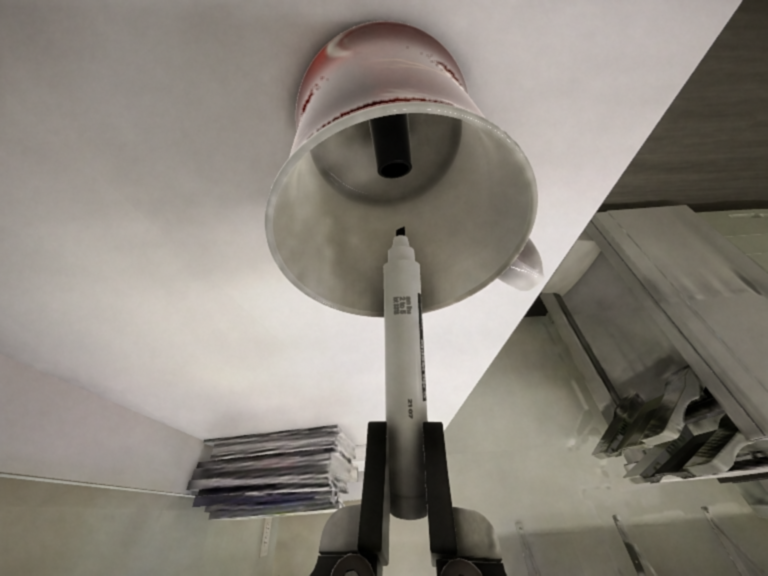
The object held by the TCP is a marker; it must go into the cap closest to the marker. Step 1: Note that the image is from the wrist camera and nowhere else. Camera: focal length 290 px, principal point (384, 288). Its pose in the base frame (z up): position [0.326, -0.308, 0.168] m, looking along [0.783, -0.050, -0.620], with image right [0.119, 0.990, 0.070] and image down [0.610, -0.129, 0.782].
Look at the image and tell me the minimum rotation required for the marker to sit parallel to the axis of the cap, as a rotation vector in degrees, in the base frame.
[-4, 9, 2]

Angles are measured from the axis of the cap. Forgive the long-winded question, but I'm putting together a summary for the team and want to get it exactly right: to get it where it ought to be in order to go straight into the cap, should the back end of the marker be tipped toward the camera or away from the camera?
Away

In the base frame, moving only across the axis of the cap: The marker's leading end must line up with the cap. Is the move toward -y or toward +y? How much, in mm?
-y, 0.1 mm

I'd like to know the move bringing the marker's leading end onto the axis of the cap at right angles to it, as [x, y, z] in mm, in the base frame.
[-3.3, -0.1, 2.0]

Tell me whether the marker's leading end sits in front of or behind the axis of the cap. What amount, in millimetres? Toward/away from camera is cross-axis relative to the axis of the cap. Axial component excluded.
behind, 3.9 mm

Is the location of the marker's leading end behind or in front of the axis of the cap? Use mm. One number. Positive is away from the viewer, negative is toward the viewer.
3.9
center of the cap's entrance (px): (394, 169)
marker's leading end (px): (401, 227)
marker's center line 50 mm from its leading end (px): (404, 332)
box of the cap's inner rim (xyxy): [381, 162, 408, 177]
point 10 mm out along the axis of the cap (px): (397, 189)
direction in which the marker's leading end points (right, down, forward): [-0.01, -0.96, 0.27]
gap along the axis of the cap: 27.1 mm
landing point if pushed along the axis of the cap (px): (395, 174)
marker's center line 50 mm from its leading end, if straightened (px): (413, 332)
